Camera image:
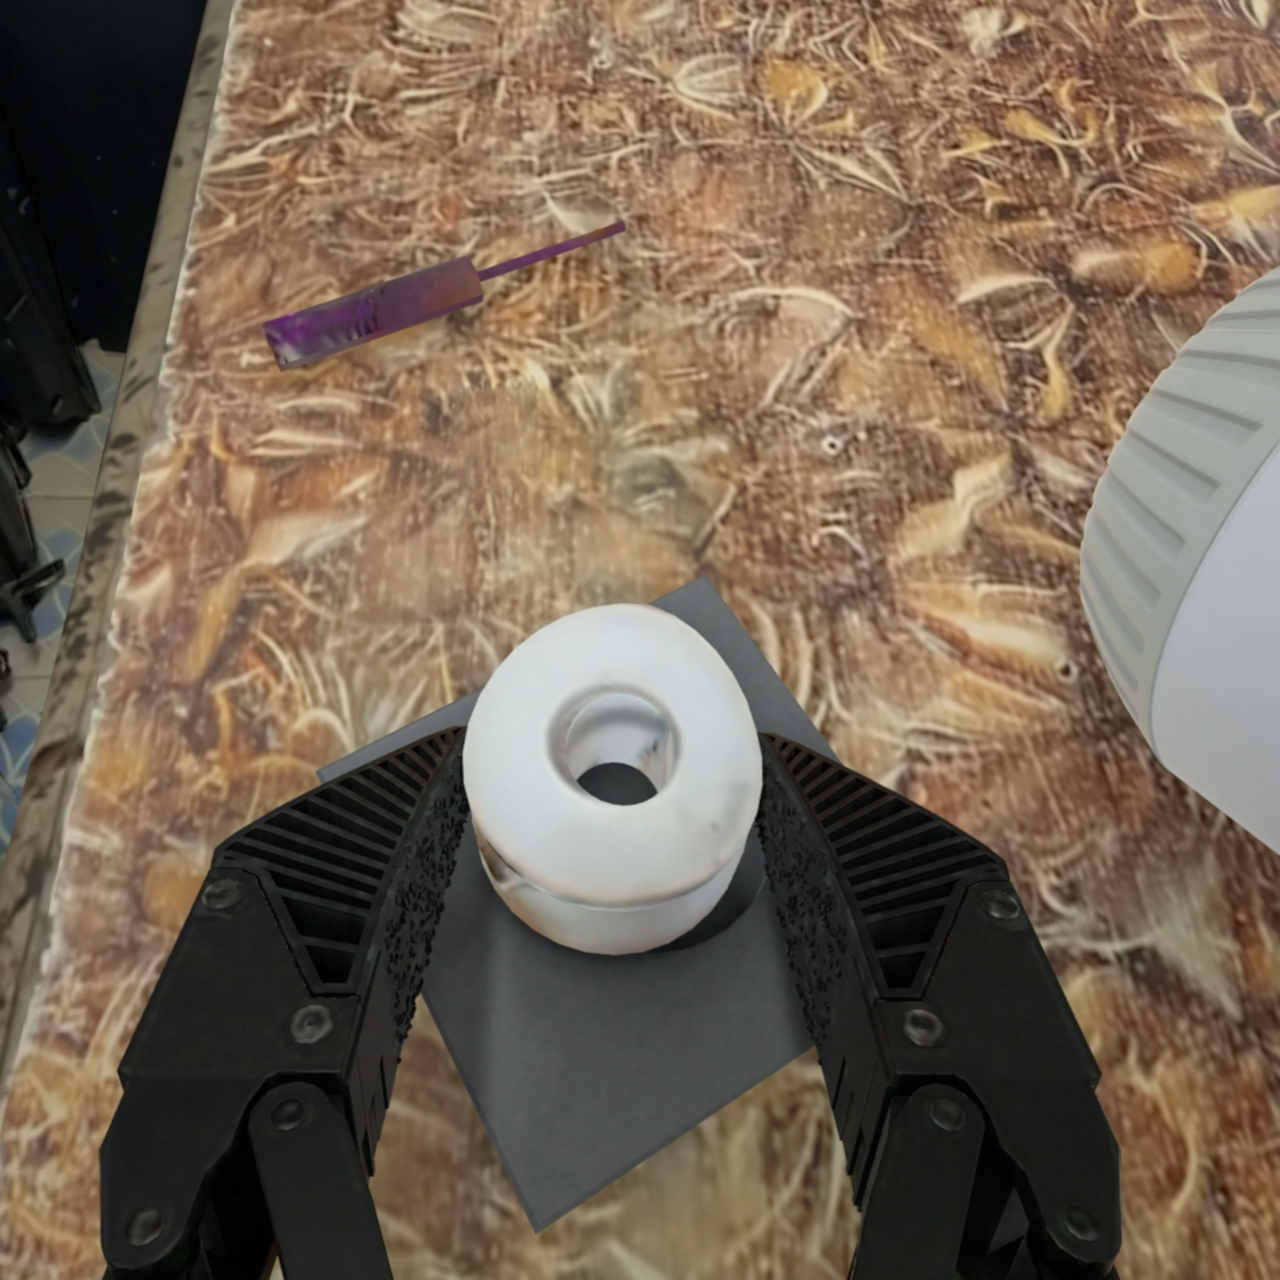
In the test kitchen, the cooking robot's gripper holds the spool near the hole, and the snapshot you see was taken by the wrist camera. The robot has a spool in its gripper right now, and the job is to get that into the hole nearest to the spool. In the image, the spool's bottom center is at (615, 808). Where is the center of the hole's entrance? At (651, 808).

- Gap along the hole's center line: 0.5 cm
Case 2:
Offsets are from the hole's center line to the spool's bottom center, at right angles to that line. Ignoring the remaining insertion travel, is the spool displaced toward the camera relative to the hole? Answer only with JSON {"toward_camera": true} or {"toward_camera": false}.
{"toward_camera": true}
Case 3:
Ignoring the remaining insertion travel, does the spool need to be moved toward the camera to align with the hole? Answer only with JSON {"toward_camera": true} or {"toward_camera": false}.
{"toward_camera": false}
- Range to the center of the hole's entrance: 20.0 cm
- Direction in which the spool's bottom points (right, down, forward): [-0.06, 0.50, 0.87]
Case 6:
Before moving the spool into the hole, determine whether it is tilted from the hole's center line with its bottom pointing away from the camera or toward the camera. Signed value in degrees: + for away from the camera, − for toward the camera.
-2
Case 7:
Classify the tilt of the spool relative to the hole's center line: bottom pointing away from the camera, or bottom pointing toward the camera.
Toward
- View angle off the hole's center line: 18°
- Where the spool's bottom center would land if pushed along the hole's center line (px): (614, 816)
